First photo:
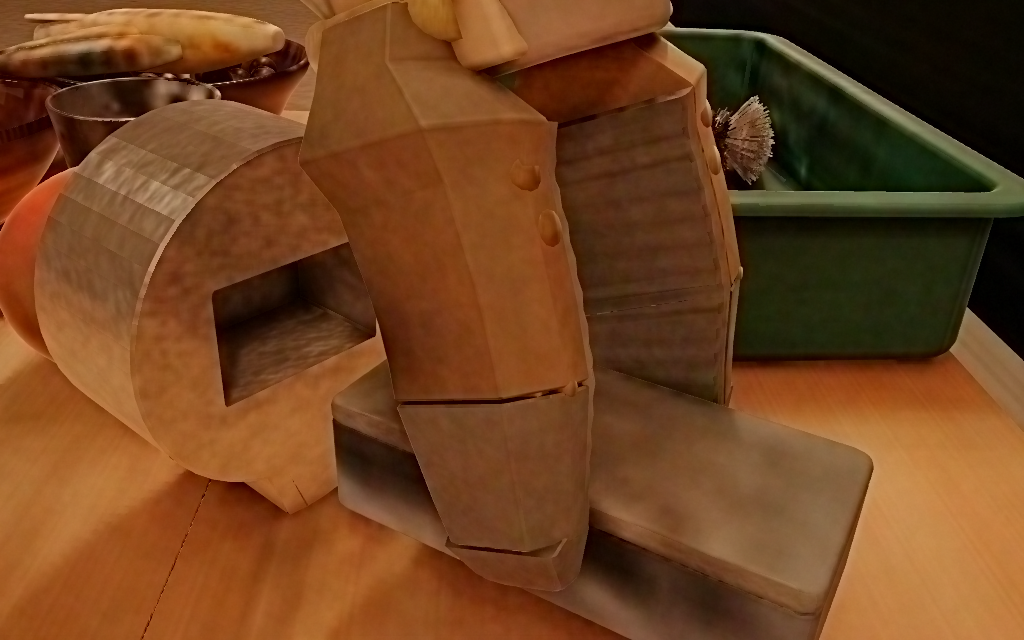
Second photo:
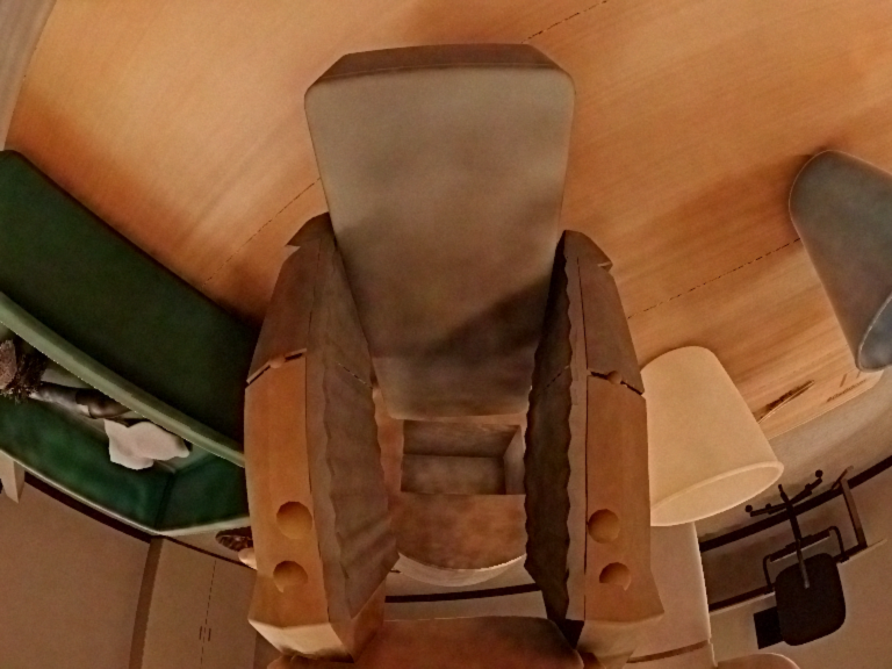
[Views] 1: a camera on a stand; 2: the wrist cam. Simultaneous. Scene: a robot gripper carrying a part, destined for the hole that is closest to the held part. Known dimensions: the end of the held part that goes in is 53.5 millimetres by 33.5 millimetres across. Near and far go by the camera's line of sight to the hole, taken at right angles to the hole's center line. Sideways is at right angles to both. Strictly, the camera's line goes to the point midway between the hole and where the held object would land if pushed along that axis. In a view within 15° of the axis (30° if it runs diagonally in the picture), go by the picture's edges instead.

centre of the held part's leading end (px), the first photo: (391, 403)
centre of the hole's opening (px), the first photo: (302, 316)
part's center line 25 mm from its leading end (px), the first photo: (466, 432)
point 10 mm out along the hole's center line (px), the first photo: (326, 328)
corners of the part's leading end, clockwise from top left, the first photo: (326, 397), (443, 315), (443, 408), (335, 500)
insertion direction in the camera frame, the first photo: [-0.77, -0.34, 0.54]
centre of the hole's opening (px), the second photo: (464, 457)
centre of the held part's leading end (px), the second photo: (456, 383)
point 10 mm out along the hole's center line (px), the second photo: (467, 447)
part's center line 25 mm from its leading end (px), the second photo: (454, 344)
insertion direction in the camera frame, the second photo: [-0.10, 0.66, 0.74]
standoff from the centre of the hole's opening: 28.5 mm
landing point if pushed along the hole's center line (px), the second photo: (448, 418)
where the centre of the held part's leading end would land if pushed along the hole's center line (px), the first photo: (324, 367)

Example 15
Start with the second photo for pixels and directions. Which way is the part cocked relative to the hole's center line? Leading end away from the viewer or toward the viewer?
away

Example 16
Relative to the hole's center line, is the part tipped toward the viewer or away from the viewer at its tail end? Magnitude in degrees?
toward, 3°

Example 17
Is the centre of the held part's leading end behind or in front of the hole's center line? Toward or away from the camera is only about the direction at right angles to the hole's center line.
behind

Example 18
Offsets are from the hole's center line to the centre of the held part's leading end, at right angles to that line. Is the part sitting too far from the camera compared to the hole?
Yes

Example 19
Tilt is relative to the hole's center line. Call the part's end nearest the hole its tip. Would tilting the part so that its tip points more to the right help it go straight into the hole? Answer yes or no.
no

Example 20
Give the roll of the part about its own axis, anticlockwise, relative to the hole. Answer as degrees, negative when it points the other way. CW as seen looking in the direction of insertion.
1
